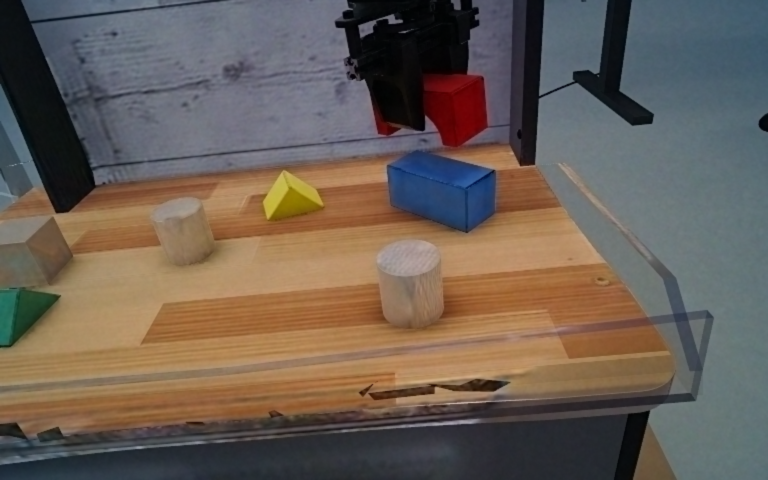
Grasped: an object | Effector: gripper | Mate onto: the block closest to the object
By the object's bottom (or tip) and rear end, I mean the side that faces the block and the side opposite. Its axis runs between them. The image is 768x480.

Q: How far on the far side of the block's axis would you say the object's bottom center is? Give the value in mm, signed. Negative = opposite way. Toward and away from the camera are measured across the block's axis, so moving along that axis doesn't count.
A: 8.5
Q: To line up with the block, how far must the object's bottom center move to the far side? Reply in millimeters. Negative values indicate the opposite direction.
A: -8.5
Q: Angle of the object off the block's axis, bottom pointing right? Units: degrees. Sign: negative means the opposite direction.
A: 5
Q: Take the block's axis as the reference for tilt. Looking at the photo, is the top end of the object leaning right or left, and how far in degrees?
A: Left, 5°
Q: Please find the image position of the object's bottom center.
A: x=430, y=131
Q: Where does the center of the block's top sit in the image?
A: x=439, y=167
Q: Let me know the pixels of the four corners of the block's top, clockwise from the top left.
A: x=384, y=165, x=416, y=148, x=497, y=169, x=466, y=189
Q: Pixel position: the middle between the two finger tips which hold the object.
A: x=427, y=117
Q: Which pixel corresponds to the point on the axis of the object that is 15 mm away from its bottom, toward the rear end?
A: x=427, y=106
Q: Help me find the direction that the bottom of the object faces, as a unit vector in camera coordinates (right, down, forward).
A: [0.19, 0.83, 0.53]
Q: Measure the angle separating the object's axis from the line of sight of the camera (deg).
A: 69
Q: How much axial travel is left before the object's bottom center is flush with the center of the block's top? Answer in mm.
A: 19.4 mm
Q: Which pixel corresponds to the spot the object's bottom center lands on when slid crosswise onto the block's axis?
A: x=437, y=135
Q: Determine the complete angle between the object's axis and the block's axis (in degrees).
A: 5
